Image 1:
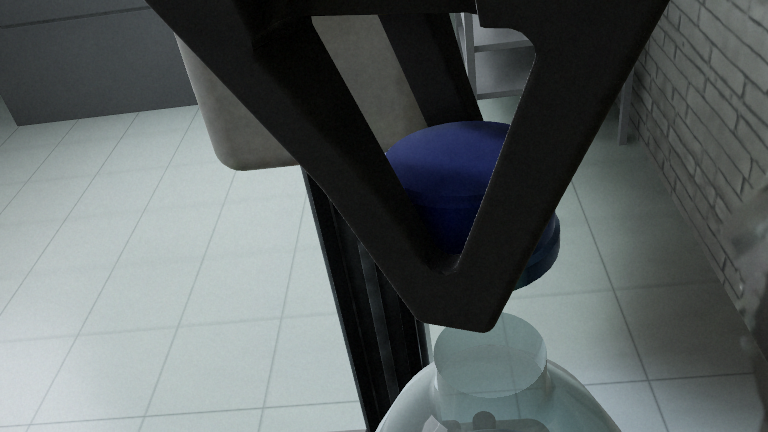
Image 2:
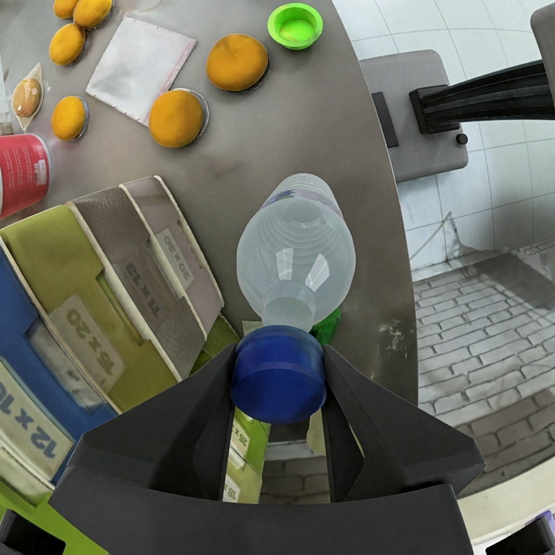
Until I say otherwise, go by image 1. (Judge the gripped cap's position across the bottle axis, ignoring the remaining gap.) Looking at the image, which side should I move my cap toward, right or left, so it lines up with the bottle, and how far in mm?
Right, 2.7 mm
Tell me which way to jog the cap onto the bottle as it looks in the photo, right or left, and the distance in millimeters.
Right, 2.7 millimeters
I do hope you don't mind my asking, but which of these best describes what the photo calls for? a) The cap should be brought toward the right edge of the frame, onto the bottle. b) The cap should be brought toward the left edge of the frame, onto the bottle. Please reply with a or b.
a
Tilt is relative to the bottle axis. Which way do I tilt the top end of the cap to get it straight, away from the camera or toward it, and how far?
Toward the camera, 5 degrees
